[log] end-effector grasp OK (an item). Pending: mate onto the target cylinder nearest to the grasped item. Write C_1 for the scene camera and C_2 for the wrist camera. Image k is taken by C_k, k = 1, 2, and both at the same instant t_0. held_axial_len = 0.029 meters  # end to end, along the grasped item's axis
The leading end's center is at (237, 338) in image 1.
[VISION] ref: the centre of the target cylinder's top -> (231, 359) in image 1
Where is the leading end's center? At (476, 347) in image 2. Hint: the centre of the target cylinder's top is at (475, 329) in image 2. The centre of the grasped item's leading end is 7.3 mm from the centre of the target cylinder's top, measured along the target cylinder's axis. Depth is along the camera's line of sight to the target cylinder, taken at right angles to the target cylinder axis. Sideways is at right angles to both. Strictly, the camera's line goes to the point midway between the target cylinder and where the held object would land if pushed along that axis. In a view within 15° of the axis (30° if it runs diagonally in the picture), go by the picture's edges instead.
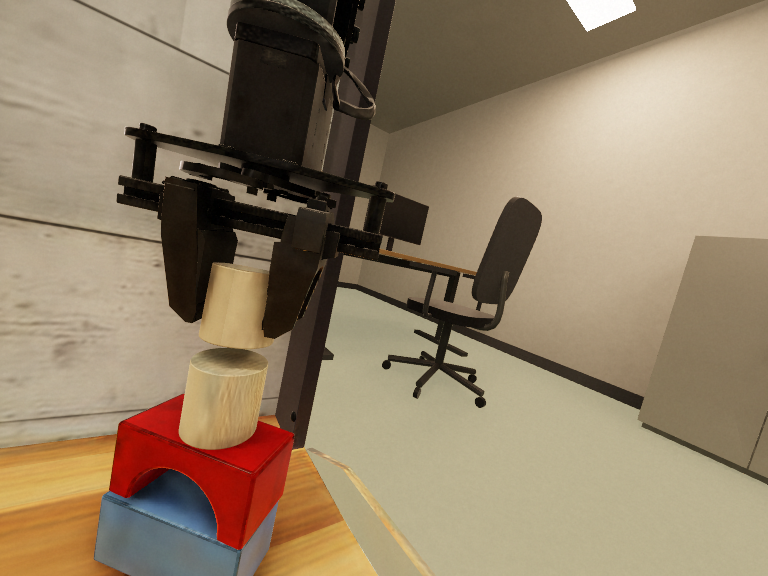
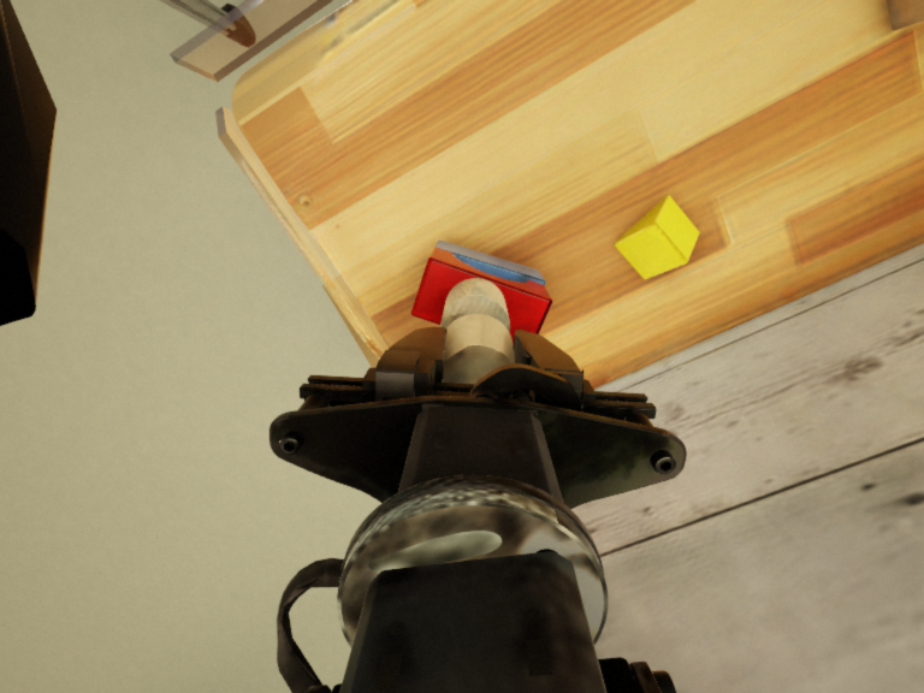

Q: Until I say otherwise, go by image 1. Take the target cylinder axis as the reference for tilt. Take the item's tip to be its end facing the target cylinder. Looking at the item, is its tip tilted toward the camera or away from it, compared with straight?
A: toward
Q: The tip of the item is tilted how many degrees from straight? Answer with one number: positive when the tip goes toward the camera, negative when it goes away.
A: +3°
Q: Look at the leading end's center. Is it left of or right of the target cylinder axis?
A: right
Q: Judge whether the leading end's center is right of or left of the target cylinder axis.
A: right
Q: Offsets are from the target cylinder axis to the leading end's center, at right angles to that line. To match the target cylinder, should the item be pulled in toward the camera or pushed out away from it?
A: Pulled in
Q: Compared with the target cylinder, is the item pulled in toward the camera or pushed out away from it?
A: Pushed out
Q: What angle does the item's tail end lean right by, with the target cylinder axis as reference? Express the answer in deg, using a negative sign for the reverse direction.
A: 1
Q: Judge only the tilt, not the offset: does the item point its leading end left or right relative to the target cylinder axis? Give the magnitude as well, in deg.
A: 1 degree left
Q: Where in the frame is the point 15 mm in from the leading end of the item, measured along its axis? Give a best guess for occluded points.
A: (244, 303)
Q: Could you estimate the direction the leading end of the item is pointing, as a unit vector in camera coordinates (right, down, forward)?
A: [-0.21, 0.98, 0.04]
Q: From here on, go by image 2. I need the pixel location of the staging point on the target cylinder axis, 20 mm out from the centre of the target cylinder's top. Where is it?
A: (475, 347)
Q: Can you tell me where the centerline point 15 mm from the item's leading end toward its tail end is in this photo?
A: (476, 364)
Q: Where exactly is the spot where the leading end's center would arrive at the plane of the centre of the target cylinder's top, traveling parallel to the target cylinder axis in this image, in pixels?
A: (476, 340)
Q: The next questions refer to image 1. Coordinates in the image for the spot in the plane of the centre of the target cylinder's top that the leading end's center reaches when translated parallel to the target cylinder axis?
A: (234, 355)
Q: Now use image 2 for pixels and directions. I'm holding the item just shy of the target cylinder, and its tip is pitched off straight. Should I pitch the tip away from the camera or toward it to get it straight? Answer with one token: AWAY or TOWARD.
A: AWAY
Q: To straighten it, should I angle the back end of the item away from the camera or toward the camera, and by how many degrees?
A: Toward the camera, 3 degrees
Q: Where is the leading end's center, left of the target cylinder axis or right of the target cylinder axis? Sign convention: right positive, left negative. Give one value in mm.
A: 0
